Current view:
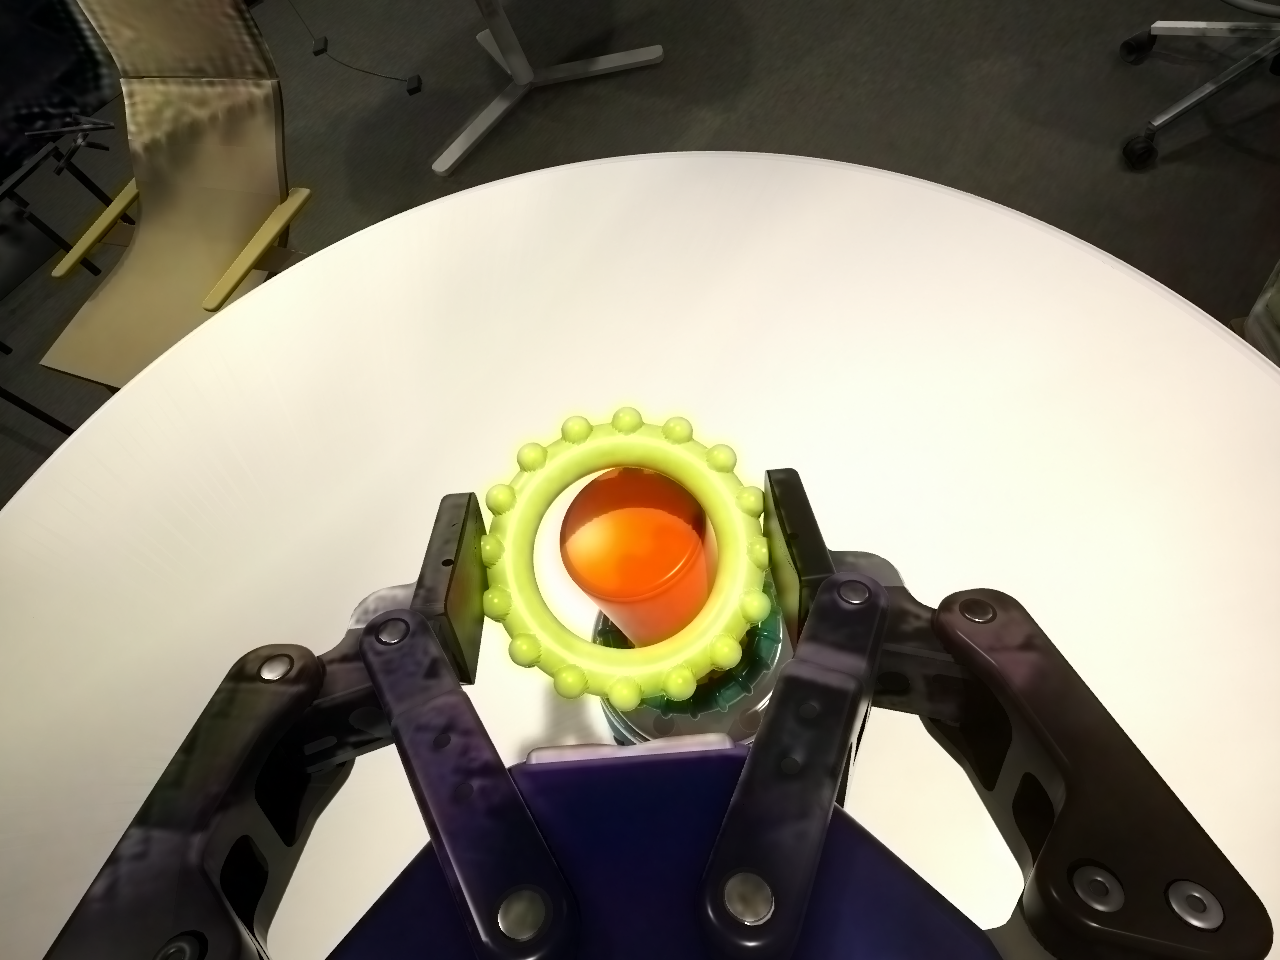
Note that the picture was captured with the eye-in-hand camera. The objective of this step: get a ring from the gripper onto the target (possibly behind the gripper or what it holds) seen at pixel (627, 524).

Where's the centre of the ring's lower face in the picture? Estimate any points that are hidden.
(626, 560)
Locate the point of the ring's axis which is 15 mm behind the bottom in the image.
(625, 550)
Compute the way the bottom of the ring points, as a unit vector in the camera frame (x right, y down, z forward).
[0.01, 0.24, 0.97]
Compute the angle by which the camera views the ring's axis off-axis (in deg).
8.4 degrees
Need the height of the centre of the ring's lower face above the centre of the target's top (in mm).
13.2 mm
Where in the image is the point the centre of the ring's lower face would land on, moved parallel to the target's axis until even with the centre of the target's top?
(642, 581)
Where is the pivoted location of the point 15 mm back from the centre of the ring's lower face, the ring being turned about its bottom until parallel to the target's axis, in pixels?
(606, 532)
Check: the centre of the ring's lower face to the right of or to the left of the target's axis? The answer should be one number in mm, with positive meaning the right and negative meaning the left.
3.8
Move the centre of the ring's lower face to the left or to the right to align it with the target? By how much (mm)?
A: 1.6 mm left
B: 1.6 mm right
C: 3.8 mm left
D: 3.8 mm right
C
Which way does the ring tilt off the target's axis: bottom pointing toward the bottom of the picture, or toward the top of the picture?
Up
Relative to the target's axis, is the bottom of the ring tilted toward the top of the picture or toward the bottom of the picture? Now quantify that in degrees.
Up, 16.2 degrees
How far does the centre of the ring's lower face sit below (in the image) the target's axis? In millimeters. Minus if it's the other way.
16.4
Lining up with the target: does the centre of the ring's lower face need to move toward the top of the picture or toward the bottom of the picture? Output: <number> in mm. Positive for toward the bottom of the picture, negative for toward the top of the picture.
-16.4
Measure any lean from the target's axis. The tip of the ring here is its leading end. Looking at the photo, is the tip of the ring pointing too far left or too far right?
It's pointing too far left.
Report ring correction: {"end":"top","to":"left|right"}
{"end":"top","to":"left"}
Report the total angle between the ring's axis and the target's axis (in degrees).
22.3 degrees
